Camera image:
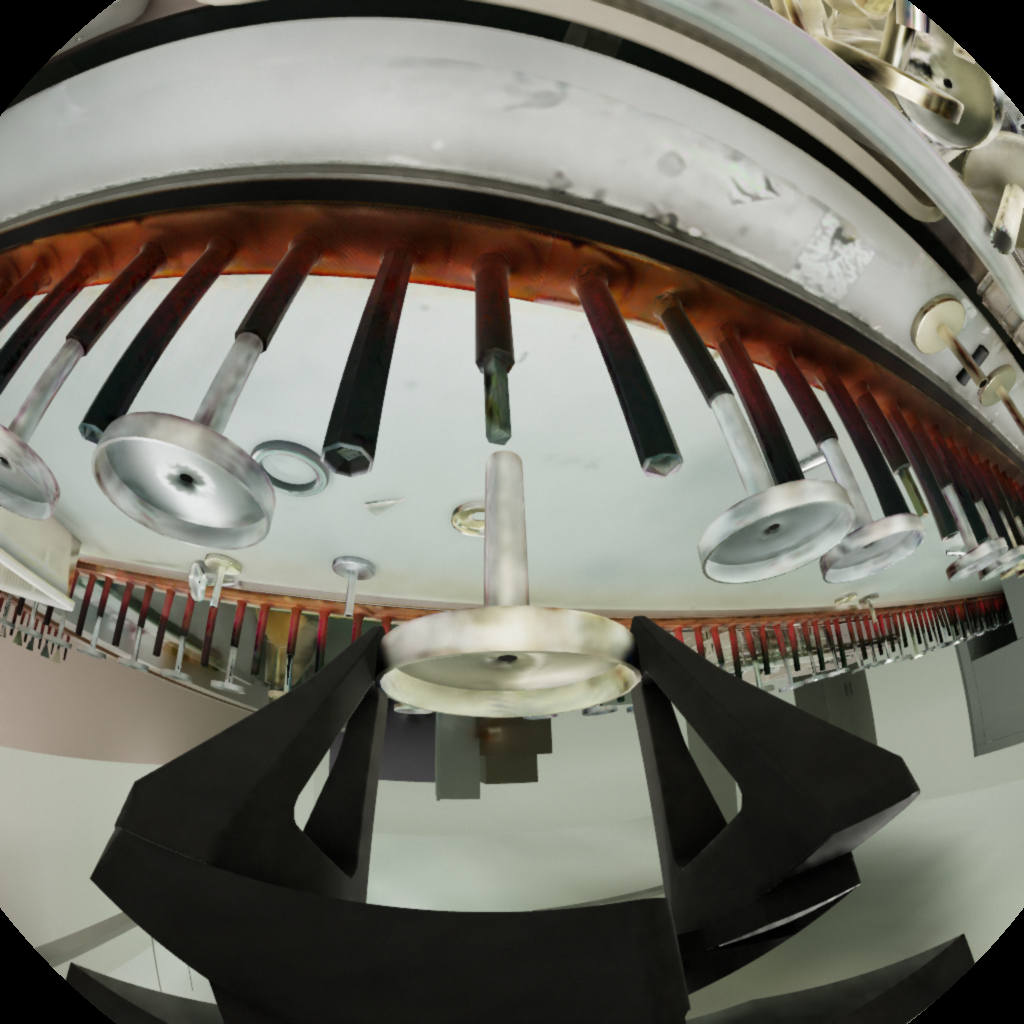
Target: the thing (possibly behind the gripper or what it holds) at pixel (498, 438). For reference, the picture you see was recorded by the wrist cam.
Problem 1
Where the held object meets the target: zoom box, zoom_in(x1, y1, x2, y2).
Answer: zoom_in(430, 420, 560, 550)
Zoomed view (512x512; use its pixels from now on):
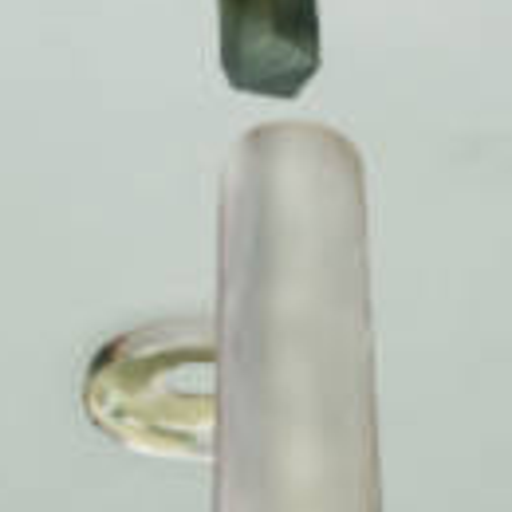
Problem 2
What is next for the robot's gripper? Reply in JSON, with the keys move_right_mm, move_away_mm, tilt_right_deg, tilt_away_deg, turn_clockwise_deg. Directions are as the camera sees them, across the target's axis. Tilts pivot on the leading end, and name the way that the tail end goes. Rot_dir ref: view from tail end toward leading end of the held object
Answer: {"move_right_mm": -1.7, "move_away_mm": -0.8, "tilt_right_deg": 0, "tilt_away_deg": 6, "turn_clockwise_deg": 0}
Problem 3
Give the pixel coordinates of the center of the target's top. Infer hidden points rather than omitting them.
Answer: (270, 73)
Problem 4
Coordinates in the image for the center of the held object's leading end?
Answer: (291, 171)
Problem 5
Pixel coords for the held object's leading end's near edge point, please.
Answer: (290, 120)
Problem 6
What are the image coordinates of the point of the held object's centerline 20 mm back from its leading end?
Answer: (294, 358)
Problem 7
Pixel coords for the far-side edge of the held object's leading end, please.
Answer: (291, 219)
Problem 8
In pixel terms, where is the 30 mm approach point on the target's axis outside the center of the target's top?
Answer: (274, 366)
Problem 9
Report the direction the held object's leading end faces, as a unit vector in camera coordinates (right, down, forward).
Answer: [-0.02, -0.80, 0.60]
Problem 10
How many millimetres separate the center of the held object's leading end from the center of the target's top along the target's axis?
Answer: 10.2 mm
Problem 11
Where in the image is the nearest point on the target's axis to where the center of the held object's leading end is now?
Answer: (271, 165)
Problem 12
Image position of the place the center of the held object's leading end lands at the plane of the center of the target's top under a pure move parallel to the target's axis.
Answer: (289, 79)
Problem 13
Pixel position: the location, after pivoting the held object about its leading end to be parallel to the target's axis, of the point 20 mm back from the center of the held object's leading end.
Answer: (295, 373)
